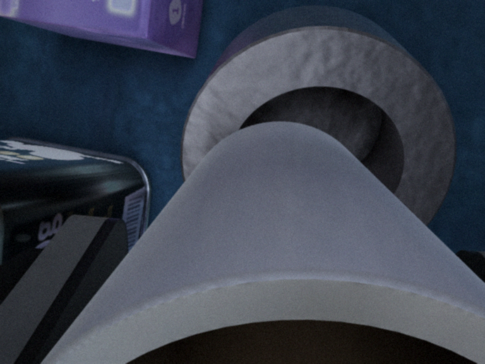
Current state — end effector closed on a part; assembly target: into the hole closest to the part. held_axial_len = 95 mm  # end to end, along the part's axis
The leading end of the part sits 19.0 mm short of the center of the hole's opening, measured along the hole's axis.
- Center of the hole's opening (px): (314, 167)
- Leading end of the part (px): (276, 208)
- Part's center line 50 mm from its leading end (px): (280, 292)
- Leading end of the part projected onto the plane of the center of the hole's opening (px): (278, 176)
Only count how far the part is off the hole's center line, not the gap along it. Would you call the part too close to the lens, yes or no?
No
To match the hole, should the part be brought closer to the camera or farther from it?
Closer
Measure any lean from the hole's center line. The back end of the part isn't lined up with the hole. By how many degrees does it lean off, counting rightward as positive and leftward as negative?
+3°
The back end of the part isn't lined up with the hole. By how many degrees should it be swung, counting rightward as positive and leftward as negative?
-3°
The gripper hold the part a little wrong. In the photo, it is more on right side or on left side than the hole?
Left side
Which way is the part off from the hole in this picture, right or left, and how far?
Left, 11 mm
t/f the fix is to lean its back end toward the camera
false
